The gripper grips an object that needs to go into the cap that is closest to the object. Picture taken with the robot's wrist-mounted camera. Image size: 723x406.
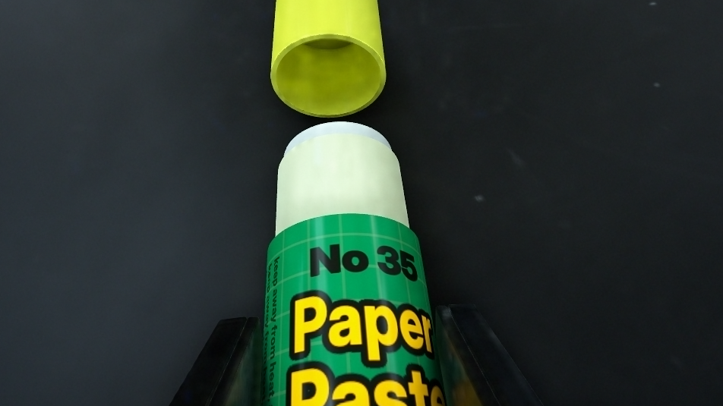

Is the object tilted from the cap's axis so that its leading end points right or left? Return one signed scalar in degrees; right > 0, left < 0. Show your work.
Leading end at [338, 158]
30 mm back along its center line: [345, 279]
If it were straight, that would be at [342, 284]
The difference has a component of 3.0 px right
At about 5.18 px/mm, that's 3.0 / 5.18 = 0.6 mm
Its tail end leans asin(0.6 / 30) = 1° that way, so its leading end points left
Final answer: -1

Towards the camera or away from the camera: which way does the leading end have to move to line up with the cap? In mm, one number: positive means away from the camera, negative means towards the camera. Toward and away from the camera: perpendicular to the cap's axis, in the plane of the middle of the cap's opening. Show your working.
Leading end at [338, 158], cap at [328, 80]
Gap along the axis ≈ 26.7 mm
Pushed straight in, it lands at [335, 73]
Its miss has a component of 7.4 px towards the camera
Scale that way ≈ 2.79 px/mm
Offset = 7.4 / 2.79 = 2.7 mm
Final answer: 2.7

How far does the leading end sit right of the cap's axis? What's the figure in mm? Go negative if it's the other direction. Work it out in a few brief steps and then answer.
Leading end at [338, 158], cap at [328, 80]
Gap along the axis ≈ 26.7 mm
Pushed straight in, it lands at [335, 73]
Its miss has a component of 6.7 px right
Scale that way ≈ 3.82 px/mm
Offset = 6.7 / 3.82 = 1.8 mm
Final answer: 1.8

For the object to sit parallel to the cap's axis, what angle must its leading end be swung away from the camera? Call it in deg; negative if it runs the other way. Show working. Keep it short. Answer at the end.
If it were straight, the object would be seen about 55° from end-on
It's seen about 50° from end-on
Its tail end leans 55 - 50 = 5° towards the camera, so its leading end points away from the camera
Final answer: -5

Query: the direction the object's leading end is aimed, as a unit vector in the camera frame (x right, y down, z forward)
[-0.06, -0.82, 0.57]
